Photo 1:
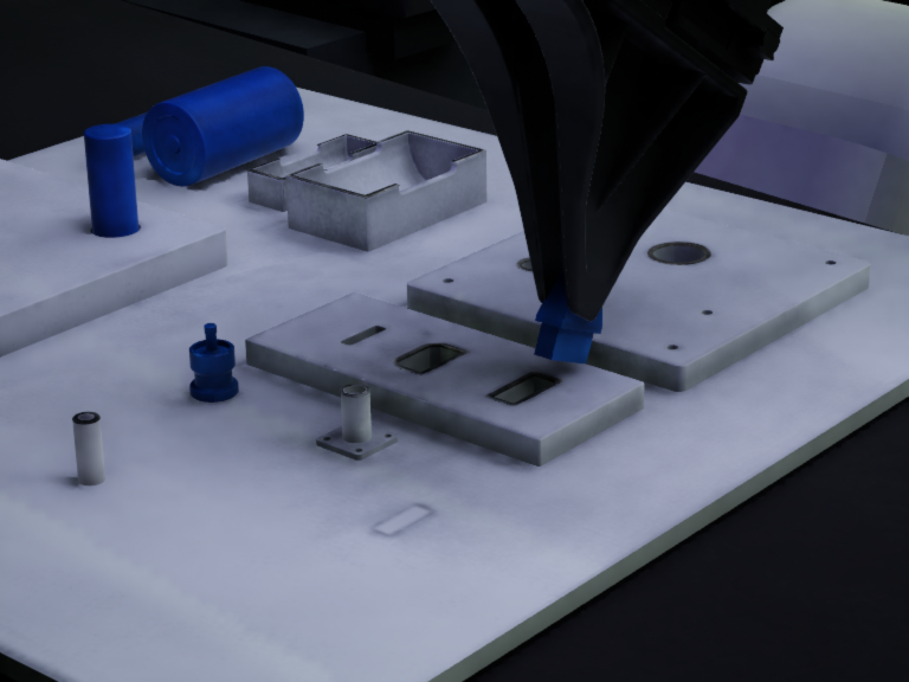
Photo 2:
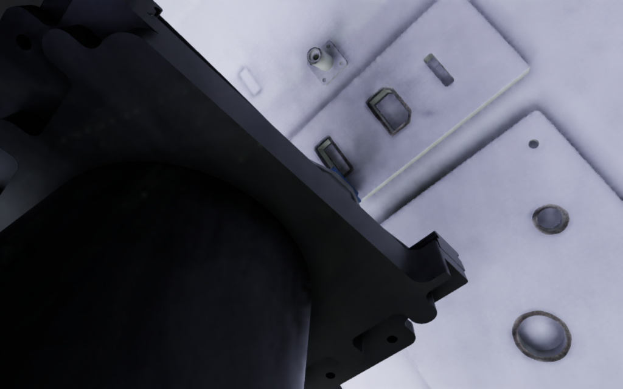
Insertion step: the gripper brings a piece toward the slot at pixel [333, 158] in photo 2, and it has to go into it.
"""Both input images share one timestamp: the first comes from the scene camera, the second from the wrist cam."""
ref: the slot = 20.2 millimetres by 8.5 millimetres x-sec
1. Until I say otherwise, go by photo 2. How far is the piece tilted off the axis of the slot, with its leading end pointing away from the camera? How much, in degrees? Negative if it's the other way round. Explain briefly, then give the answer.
Leading end at (341, 183)
10 mm back along its center line: (338, 190)
If it were straight, that would be at (333, 184)
The difference has a component of 4.9 px nearer to the camera
At about 1.96 px/mm, that's 4.9 / 1.96 = 2.5 mm
Its tail end leans asin(2.5 / 10) = 14° that way, so its leading end points further from the camera
=> 14
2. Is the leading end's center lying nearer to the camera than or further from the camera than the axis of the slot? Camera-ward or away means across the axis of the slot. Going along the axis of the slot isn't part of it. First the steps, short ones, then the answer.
Photo 2: leading end at (341, 183), slot at (333, 158)
Photo 1: leading end at (560, 359), slot at (524, 388)
Let g be the gap along the axis, d the offset away from photo 2's camera, and s the offset downward in photo 2
s ≈ 12.4 mm
In photo 2 it looks -5.2 mm out along the axis: 0.39 g + 0.92 d - 0.07 s = -5.2
In photo 1 it looks 8.5 mm out along the axis: 0.91 g - 0.41 d + 0.09 s = 8.5
Solving: g = 5.0 mm, d = -6.8 mm
=> Nearer
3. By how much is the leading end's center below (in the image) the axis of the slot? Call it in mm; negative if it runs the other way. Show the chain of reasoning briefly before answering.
Leading end at (341, 183), slot at (333, 158)
Gap along the axis ≈ 5.1 mm
Pushed straight in, it lands at (345, 183)
Its miss has a component of 24.4 px toward the bottom of the picture
Scale that way ≈ 1.96 px/mm
Offset = 24.4 / 1.96 = 12.4 mm
=> 12.4
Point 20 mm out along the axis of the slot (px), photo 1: (523, 325)
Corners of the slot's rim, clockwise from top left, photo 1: (490, 396), (534, 373), (556, 381), (513, 403)
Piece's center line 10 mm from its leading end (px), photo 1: (568, 326)
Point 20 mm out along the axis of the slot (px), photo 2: (316, 157)
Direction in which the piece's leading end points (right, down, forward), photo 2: [0.19, -0.36, 0.92]
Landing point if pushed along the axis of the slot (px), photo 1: (560, 375)
